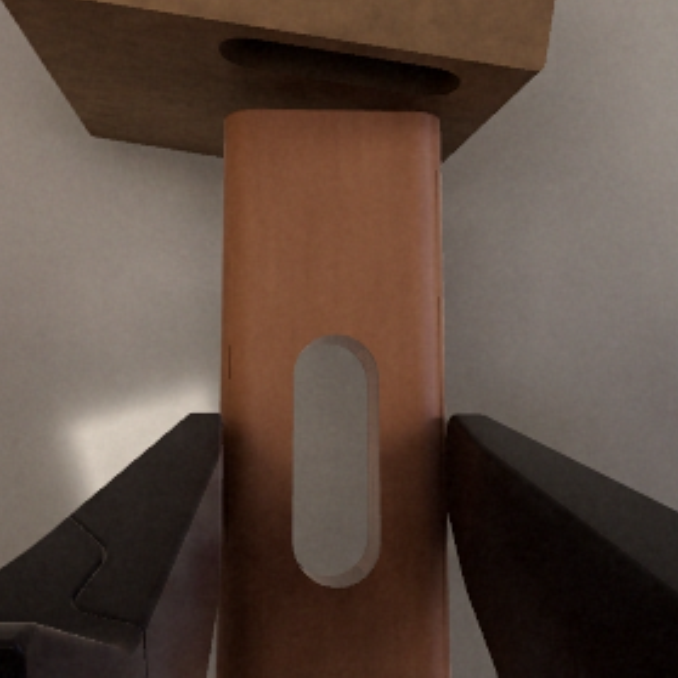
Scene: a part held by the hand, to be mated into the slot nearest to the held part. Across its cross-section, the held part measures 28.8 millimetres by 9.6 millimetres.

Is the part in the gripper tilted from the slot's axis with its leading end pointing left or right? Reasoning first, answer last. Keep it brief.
Leading end at (331, 123)
50 mm back along its center line: (331, 501)
If it were straight, that would be at (271, 492)
The difference has a component of 59.4 px right
At about 7.75 px/mm, that's 59.4 / 7.75 = 7.7 mm
Its rear end leans asin(7.7 / 50) = 9° that way, so its leading end points left
Answer: Left
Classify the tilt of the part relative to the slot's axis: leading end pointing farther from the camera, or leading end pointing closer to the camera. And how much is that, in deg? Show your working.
If it were straight, the part would be seen about 74° from end-on
It's seen about 69° from end-on
Its rear end leans 74 - 69 = 5° closer to the camera, so its leading end points farther from the camera
Answer: Farther, 5°
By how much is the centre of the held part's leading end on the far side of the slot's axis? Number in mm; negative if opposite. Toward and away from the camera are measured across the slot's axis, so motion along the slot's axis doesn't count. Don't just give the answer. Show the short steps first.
Leading end at (331, 123), slot at (338, 68)
Gap along the axis ≈ 4.0 mm
Pushed straight in, it lands at (335, 94)
Its miss has a component of 26.7 px farther from the camera
Scale that way ≈ 2.57 px/mm
Offset = 26.7 / 2.57 = 10.4 mm
Answer: 10.4
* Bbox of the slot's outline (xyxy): [219, 37, 459, 95]
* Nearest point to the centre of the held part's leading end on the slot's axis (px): (333, 100)
